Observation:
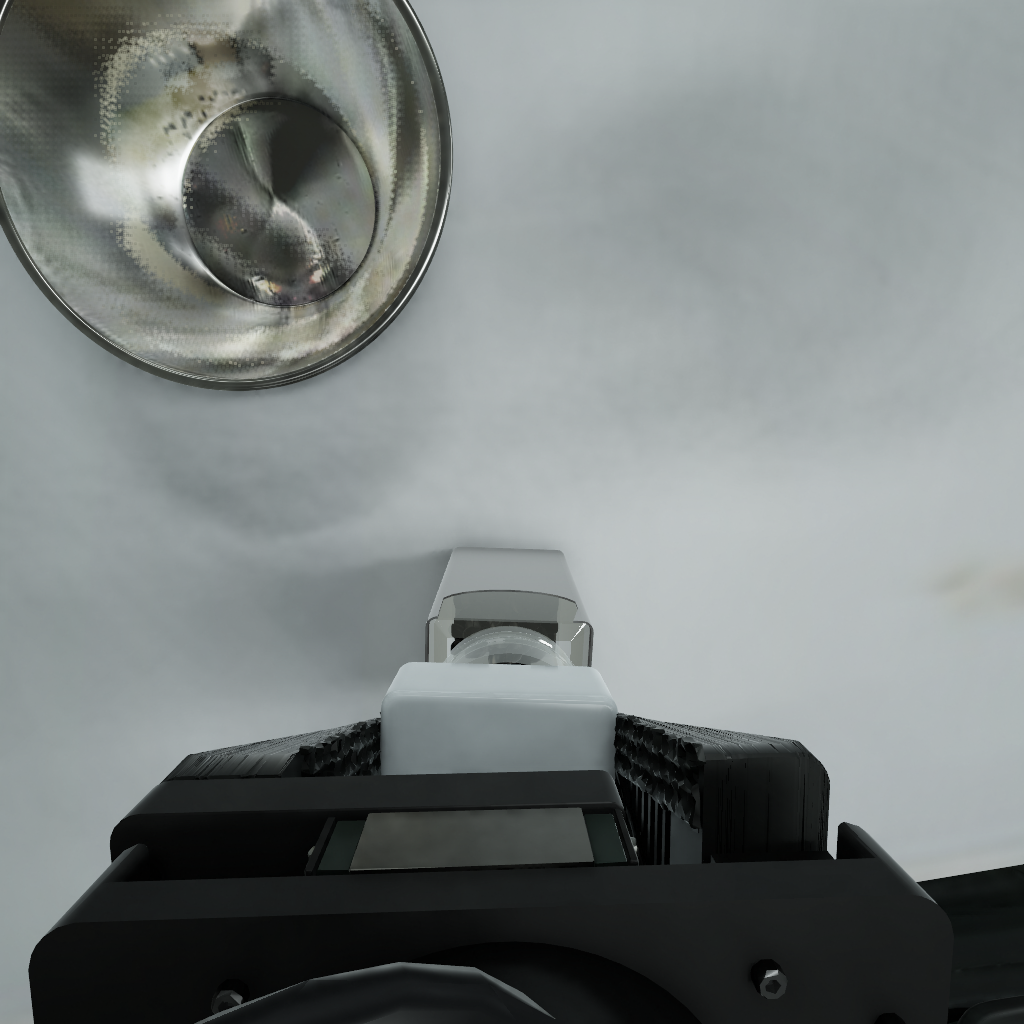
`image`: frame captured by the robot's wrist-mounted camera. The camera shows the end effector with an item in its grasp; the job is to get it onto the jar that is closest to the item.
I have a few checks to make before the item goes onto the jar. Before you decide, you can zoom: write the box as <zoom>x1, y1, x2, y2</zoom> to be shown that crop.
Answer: <zoom>240, 570, 610, 940</zoom>
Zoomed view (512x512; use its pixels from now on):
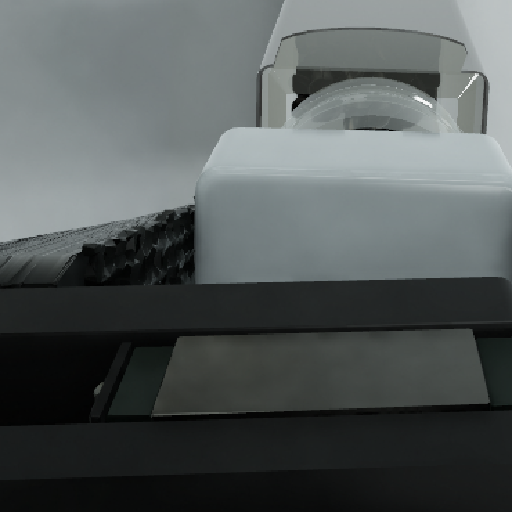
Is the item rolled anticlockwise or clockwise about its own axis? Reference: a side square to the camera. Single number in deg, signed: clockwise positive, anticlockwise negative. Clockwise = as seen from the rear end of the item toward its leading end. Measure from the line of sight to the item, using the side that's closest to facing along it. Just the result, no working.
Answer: 1
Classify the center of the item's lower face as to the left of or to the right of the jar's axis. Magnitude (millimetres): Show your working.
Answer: Leading end at [356, 268], jar at [369, 220]
Gap along the axis ≈ 17.3 mm
Pushed straight on, it lands at [357, 223]
Its miss has a component of 12.7 px to the left
Scale that way ≈ 4.31 px/mm
Offset = 12.7 / 4.31 = 2.9 mm
=> 2.9 mm left
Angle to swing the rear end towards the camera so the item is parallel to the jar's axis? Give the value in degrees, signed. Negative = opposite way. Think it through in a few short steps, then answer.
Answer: If it were straight, the item would be seen about 34° from end-on
It's seen about 26° from end-on
Its rear end leans 34 - 26 = 8° nearer to the camera, so its leading end points further from the camera
=> -8
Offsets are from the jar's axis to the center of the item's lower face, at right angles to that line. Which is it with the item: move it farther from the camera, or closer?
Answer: Move it closer to the camera, 0.7 mm.
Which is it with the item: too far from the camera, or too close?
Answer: Too far from the camera, 0.7 mm.
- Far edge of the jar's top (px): [368, 320]
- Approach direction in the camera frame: [-0.01, -0.18, 0.98]
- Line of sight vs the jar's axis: 31°
